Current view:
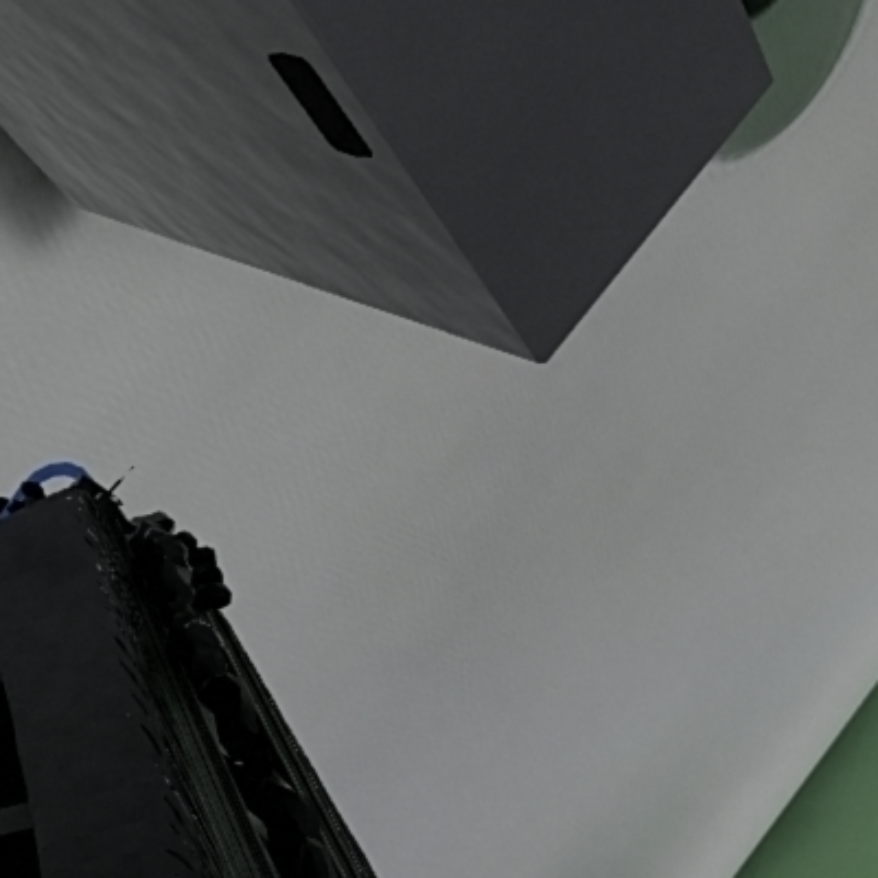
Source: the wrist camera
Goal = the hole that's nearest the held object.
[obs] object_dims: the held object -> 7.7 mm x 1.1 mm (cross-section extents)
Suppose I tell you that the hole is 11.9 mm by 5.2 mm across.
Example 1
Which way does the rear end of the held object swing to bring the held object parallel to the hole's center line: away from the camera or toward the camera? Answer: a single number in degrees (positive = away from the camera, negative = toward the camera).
-4
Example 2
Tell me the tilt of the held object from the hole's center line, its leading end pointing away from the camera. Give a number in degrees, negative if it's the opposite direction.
-4
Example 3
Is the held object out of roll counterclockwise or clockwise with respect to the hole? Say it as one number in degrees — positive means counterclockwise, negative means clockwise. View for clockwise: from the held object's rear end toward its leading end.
1
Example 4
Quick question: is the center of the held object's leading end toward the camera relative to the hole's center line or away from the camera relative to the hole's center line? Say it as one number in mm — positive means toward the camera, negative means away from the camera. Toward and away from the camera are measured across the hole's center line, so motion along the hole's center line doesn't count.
-0.1
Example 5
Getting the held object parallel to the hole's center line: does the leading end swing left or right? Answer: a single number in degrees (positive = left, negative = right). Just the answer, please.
-4
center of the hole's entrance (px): [320, 106]
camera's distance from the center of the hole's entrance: 10.2 cm
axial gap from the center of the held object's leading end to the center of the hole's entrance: 34.1 mm
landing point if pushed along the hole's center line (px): [355, 134]
